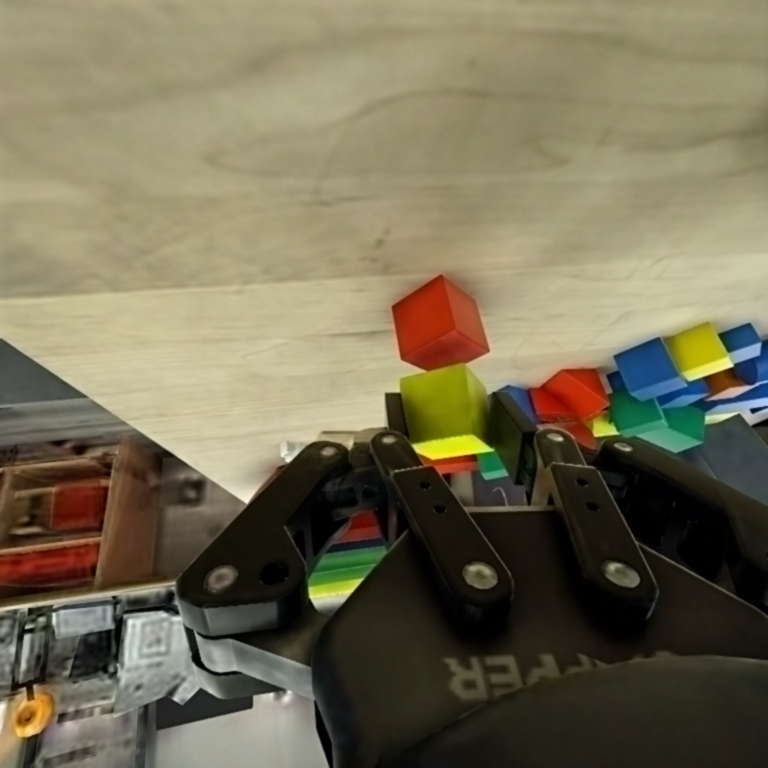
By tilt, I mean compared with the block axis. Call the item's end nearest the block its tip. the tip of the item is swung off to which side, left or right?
right
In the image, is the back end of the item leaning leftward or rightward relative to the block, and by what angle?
Leftward, 7°
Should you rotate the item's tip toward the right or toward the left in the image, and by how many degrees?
Toward the left, 7°
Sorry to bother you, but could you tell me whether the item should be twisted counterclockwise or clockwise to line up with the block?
Counterclockwise
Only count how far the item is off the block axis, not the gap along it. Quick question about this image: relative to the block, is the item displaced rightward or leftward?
It's displaced leftward.
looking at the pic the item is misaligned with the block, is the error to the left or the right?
to the left
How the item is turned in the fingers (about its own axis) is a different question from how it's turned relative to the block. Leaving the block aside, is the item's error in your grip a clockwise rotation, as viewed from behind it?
No
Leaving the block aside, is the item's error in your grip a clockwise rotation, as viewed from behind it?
No
